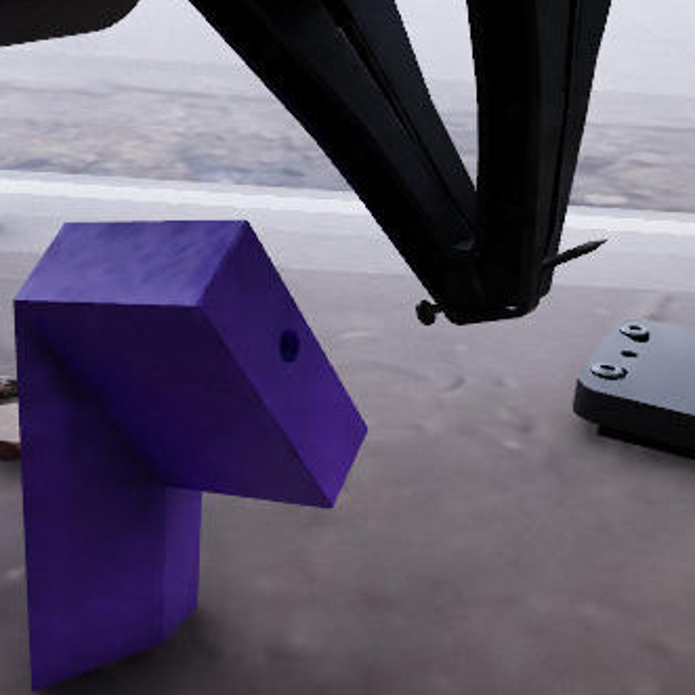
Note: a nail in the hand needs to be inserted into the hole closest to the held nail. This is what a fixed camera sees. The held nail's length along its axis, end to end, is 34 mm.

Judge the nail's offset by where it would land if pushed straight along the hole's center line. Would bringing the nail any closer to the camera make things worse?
No
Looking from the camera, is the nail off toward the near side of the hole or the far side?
Far side
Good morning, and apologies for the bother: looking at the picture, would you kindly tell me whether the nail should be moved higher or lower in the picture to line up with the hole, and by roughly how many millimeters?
Lower, by 6.1 mm
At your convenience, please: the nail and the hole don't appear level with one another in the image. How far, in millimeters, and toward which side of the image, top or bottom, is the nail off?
Toward the top, 6.1 mm
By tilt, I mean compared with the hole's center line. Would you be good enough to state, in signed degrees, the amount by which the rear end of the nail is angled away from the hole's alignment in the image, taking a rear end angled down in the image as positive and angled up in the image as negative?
-19°
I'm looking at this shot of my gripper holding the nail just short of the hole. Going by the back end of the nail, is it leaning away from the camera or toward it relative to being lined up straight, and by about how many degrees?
Toward the camera, 11°
